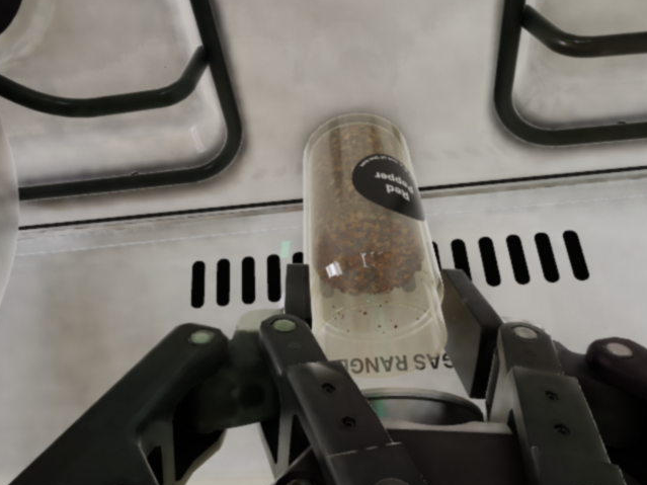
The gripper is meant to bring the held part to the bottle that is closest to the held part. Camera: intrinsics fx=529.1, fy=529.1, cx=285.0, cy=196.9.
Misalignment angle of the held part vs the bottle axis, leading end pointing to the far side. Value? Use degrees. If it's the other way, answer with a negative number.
-9
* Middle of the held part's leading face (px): [389, 419]
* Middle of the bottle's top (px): [378, 343]
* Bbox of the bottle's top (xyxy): [310, 300, 447, 379]
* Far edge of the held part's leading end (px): [392, 445]
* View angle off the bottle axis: 56°
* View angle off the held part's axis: 72°
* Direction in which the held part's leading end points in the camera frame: [0.03, -0.76, 0.65]
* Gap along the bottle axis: 22.9 mm
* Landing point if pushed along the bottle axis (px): [379, 342]
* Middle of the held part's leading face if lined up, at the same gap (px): [388, 420]
